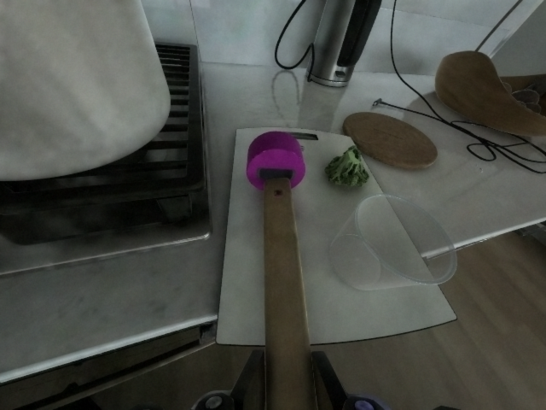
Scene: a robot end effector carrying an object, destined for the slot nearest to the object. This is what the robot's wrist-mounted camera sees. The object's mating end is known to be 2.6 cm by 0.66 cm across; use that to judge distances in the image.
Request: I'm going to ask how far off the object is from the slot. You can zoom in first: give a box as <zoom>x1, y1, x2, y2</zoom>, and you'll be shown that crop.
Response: <zoom>200, 140, 360, 300</zoom>
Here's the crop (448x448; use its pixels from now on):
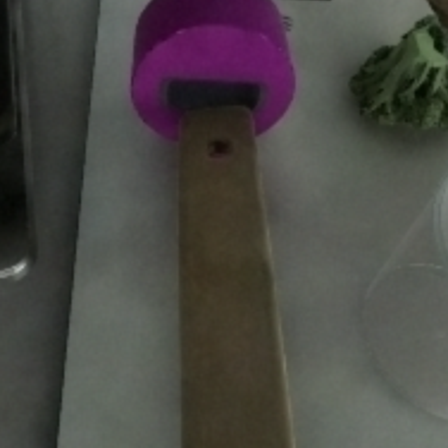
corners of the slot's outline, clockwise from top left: x=167, y=79, x=262, y=85, x=255, y=110, x=165, y=106

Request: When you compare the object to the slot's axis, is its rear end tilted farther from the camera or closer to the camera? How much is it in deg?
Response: closer, 1 degree
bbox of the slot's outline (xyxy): [165, 79, 262, 110]
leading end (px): x=215, y=111
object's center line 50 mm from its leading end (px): x=223, y=235

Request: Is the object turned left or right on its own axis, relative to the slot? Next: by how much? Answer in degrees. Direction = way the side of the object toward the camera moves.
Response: left, 13 degrees

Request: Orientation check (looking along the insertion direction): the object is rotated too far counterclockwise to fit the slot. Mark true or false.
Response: True

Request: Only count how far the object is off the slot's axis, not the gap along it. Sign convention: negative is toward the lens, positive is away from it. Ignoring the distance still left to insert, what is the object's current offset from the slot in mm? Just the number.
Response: 7.4

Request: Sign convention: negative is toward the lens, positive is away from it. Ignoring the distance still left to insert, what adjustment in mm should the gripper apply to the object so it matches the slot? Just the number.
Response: -7.4
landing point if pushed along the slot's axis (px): x=215, y=111
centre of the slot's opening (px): x=213, y=95
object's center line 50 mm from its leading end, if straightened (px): x=224, y=236
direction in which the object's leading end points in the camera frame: [-0.03, -0.81, 0.59]
